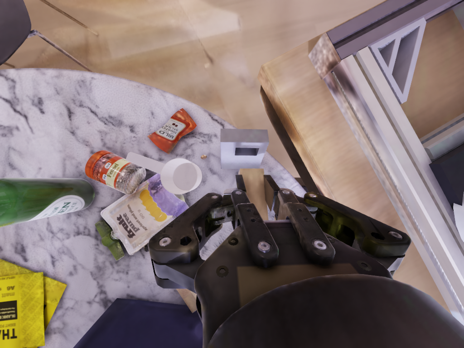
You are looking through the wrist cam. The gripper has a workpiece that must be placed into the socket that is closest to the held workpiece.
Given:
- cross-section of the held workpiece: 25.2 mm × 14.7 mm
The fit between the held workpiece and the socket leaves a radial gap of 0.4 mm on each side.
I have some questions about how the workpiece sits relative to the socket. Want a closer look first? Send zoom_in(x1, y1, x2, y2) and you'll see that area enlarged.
zoom_in(200, 130, 300, 230)
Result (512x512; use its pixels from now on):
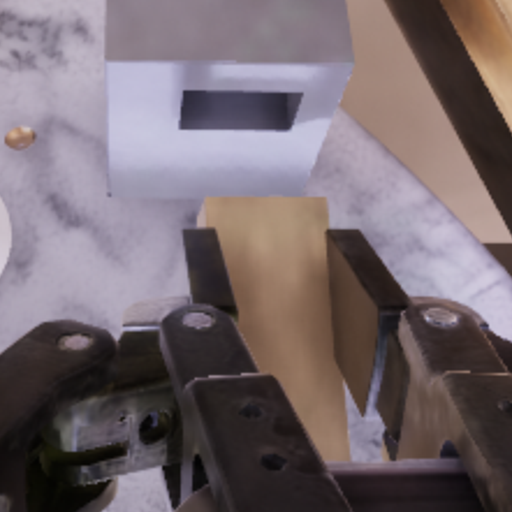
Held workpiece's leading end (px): (259, 207)
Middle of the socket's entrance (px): (239, 111)
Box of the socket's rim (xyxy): [178, 90, 303, 131]
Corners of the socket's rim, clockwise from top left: (182, 90), (303, 92), (290, 131), (178, 129)
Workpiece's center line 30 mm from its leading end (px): (269, 349)
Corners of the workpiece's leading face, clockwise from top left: (204, 195), (327, 195), (309, 218), (196, 218)
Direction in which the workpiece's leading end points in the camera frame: [-0.03, -0.95, 0.30]
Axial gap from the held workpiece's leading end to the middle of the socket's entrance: 23.4 mm
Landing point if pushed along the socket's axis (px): (252, 114)
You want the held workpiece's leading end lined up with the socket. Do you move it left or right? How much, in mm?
Left, 3.0 mm
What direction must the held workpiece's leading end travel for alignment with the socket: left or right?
Left
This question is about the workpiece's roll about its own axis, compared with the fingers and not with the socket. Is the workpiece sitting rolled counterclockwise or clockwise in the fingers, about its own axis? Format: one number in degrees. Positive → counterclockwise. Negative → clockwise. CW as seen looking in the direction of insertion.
-1
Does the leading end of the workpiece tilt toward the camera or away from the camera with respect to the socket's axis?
Toward
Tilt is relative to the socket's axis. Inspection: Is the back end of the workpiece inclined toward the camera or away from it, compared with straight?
The back end is inclined 9° away from the camera.
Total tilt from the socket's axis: 9°
